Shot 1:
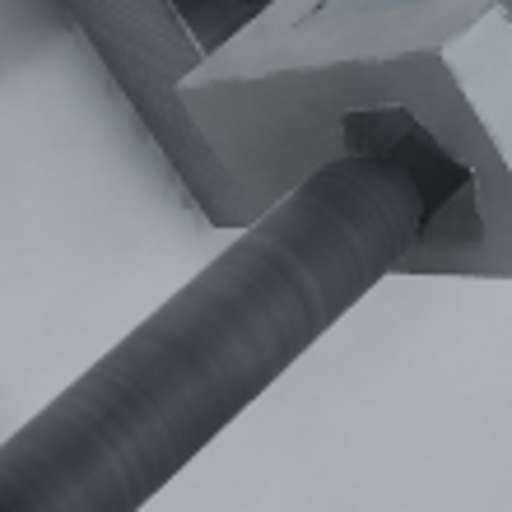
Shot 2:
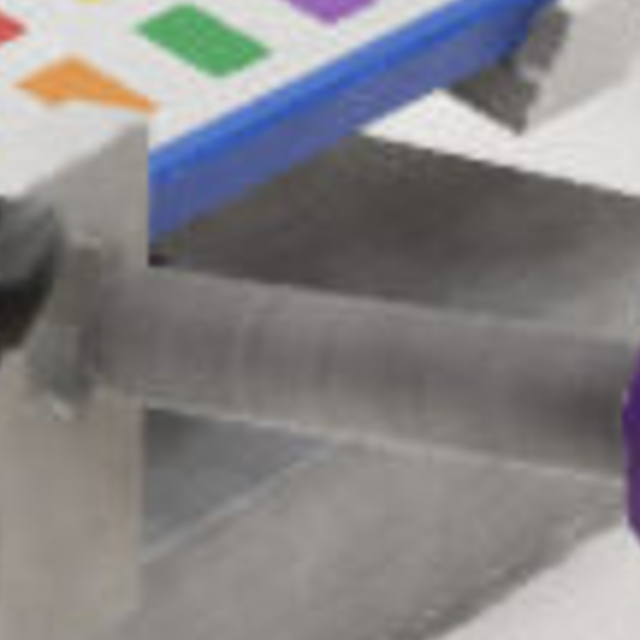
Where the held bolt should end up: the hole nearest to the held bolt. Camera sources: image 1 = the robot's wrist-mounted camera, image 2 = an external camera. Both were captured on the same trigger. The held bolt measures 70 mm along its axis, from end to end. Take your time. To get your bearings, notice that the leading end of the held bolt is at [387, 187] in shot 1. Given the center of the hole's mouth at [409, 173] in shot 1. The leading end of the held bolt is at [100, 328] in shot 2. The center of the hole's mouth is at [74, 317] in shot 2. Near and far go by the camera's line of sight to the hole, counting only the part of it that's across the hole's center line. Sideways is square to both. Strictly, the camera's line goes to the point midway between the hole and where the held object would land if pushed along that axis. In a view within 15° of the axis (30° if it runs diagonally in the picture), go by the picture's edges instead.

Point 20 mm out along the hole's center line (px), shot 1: [205, 367]
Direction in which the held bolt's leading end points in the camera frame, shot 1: [0.70, -0.53, 0.48]
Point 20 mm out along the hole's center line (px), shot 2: [382, 385]
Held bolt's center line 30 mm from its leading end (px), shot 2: [559, 400]
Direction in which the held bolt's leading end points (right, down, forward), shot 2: [-0.78, -0.11, 0.61]
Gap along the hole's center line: 0.19 cm
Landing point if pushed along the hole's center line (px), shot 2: [72, 321]
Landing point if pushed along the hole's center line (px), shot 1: [405, 170]
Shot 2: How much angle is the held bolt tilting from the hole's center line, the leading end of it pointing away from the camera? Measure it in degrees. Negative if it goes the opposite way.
5
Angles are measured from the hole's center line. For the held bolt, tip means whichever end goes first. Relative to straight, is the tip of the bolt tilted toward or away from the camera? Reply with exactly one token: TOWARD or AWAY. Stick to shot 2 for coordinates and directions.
AWAY
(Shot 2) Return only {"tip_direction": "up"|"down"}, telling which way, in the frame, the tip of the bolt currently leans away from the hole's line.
{"tip_direction": "down"}
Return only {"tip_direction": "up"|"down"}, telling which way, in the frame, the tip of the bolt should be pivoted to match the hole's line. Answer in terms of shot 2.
{"tip_direction": "up"}
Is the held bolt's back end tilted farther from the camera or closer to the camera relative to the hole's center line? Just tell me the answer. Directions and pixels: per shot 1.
Closer
